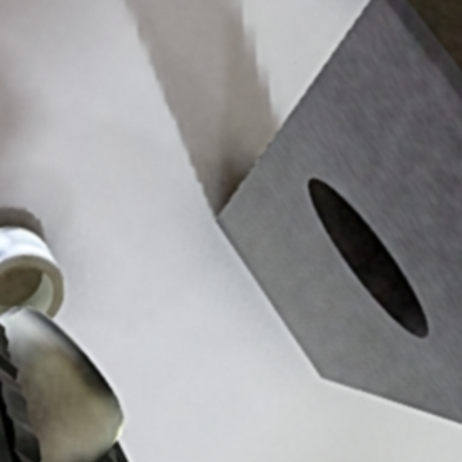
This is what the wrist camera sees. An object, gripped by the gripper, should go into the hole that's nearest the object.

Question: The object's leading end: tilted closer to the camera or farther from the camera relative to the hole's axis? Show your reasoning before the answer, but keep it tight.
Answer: If it were straight, the object would be seen about 94° from end-on
It's seen about 81° from end-on
Its tail end leans 94 - 81 = 13° closer to the camera, so its leading end points farther from the camera
Answer: farther
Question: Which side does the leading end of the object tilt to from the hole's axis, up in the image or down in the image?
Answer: up
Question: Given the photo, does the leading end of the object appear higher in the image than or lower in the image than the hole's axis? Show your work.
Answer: Leading end at (78, 358), hole at (365, 257)
Gap along the axis ≈ 26.9 mm
Pushed straight in, it lands at (324, 193)
Its miss has a component of 75.5 px up in the image
Scale that way ≈ 11.22 px/mm
Offset = 75.5 / 11.22 = 6.7 mm
Answer: higher
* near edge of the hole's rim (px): (386, 247)
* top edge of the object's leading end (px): (25, 297)
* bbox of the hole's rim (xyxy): [308, 178, 428, 338]
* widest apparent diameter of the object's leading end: 164 px
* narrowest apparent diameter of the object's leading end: 25 px
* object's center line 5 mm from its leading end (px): (35, 398)
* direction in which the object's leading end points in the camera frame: [0.73, -0.58, 0.36]
